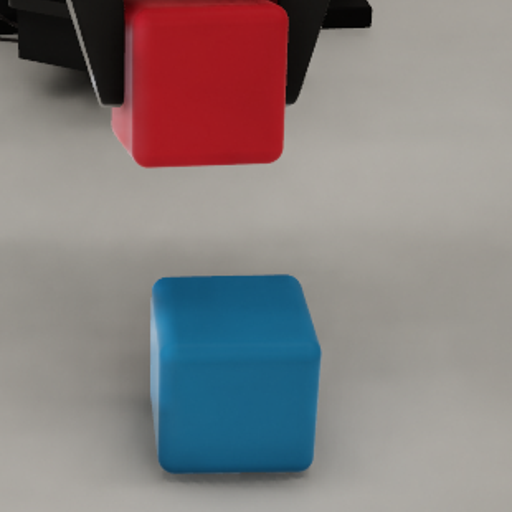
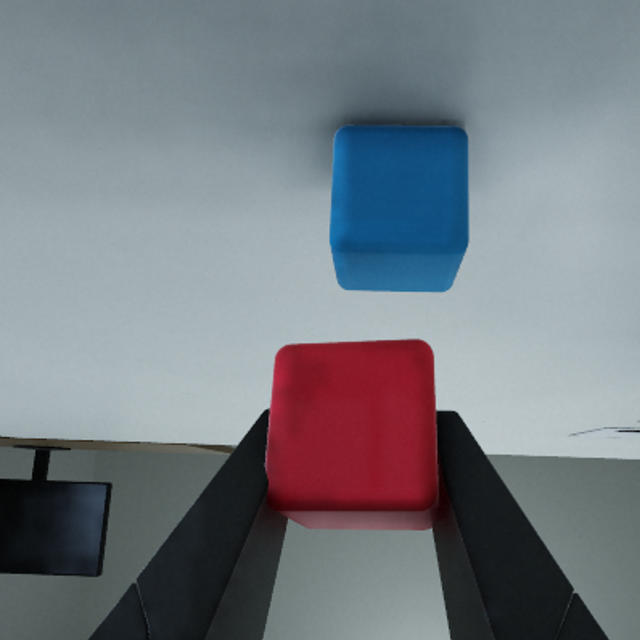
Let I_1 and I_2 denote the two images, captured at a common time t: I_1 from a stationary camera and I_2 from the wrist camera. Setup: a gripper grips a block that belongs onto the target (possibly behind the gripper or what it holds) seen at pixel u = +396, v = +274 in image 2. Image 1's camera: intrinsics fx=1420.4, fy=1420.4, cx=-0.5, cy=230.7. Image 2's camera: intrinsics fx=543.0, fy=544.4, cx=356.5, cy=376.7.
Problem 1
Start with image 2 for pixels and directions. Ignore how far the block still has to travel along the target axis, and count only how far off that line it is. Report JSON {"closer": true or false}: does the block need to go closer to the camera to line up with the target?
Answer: {"closer": false}
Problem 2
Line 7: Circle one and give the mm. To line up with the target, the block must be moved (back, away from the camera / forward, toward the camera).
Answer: Back, away from the camera, 14 mm
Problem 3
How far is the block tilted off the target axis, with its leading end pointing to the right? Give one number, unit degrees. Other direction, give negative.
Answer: -1
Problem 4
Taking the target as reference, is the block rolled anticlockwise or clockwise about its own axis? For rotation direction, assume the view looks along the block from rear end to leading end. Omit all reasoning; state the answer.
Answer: anticlockwise
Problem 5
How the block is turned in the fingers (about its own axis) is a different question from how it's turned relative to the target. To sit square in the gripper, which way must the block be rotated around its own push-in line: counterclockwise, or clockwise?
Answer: It must be rotated clockwise, by 7 degrees.
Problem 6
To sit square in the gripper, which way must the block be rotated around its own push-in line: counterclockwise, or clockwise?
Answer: It must be rotated clockwise, by 7 degrees.
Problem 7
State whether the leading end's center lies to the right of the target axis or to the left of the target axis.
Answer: left
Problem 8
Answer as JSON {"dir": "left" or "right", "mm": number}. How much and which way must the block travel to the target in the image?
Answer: {"dir": "right", "mm": 6}
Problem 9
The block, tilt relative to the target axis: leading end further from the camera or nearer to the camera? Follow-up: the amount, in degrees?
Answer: 12 degrees further
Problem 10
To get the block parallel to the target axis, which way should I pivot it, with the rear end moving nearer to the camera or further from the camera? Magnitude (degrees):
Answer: 12 degrees further
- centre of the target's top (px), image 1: (233, 307)
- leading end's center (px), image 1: (193, 151)
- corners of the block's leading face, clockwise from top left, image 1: (111, 138), (245, 133), (284, 166), (136, 171)
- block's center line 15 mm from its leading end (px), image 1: (195, 64)
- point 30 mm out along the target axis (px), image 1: (240, 145)
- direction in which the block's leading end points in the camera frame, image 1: [0.02, 0.96, 0.28]
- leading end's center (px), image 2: (362, 368)
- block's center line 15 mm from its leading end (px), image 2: (360, 452)
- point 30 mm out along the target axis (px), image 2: (393, 418)
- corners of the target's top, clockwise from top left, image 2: (330, 248), (467, 250), (449, 295), (339, 293)
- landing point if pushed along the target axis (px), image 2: (366, 246)
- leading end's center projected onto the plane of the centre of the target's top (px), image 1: (191, 268)
